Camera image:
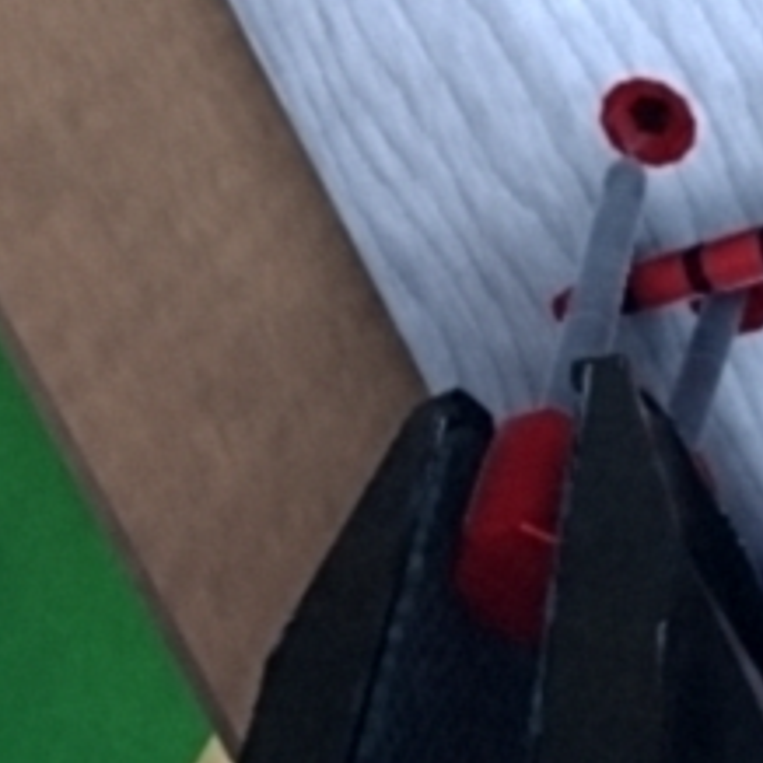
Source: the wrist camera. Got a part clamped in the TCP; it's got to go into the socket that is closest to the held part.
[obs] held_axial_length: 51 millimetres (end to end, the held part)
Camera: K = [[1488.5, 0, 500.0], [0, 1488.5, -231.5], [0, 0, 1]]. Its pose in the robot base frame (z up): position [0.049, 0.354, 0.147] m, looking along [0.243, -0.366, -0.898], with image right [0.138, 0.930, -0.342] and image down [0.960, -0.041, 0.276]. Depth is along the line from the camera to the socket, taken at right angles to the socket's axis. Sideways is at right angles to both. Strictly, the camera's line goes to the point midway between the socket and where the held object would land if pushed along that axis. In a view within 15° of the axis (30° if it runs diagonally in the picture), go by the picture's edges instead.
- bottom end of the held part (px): (630, 163)
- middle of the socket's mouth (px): (648, 122)
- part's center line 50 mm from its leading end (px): (526, 576)
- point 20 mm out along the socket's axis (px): (591, 232)
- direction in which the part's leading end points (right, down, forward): [0.21, -0.26, 0.94]
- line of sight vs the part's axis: 31°
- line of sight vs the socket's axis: 33°
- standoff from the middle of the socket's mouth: 11.9 mm
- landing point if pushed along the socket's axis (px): (661, 102)
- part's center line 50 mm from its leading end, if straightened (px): (420, 571)
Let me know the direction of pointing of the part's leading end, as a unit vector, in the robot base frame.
[0.01, -0.14, -0.99]
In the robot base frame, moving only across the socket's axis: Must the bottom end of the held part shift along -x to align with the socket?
no
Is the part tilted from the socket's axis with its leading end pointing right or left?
left
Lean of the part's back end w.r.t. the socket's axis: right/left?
right
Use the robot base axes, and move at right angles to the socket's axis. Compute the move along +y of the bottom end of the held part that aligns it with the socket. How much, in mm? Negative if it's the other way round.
-1.6
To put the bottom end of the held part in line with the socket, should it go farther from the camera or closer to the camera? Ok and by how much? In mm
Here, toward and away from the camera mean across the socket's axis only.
farther, 2.8 mm
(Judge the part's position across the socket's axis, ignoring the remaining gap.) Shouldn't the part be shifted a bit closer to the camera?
No
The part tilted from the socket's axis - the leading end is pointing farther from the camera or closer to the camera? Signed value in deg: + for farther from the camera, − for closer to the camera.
+5
